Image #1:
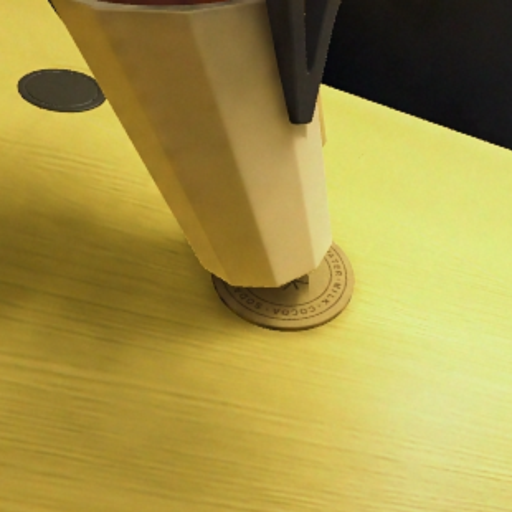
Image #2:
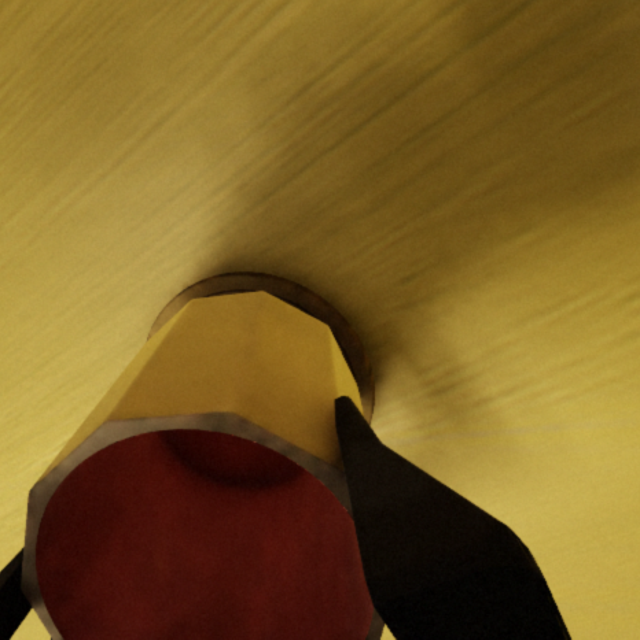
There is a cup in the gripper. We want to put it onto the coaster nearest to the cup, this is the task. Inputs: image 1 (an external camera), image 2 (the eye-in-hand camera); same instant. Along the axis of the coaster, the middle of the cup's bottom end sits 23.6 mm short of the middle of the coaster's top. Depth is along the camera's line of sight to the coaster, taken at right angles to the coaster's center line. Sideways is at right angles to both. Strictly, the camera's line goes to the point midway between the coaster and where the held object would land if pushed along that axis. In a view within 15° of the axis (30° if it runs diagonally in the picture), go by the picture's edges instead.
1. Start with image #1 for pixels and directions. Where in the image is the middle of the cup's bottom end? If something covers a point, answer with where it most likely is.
(267, 244)

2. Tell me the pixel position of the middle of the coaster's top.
(286, 270)

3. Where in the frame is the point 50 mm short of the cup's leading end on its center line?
(238, 152)

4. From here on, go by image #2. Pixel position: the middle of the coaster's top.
(250, 389)

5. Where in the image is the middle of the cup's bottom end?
(243, 394)

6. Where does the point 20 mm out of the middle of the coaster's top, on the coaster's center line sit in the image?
(236, 412)

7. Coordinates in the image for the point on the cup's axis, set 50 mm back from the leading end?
(227, 462)

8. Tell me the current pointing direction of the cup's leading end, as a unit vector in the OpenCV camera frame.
[0.16, -0.28, 0.95]

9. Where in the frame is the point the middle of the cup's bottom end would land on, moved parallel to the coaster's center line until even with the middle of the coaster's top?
(260, 367)

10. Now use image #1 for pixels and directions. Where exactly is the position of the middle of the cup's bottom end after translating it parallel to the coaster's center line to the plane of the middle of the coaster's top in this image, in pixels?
(270, 272)

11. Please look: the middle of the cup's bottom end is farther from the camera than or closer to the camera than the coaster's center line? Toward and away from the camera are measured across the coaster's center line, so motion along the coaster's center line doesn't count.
Closer

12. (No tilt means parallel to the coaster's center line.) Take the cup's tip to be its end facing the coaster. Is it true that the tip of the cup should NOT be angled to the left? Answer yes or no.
no

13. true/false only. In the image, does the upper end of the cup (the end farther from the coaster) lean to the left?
true

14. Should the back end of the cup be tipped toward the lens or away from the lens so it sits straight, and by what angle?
Toward the lens, 6°

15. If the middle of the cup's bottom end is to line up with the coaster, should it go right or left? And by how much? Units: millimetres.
Right, 11 mm

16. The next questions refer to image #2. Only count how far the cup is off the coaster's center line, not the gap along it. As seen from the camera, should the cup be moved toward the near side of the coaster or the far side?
far

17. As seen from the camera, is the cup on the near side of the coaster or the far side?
near
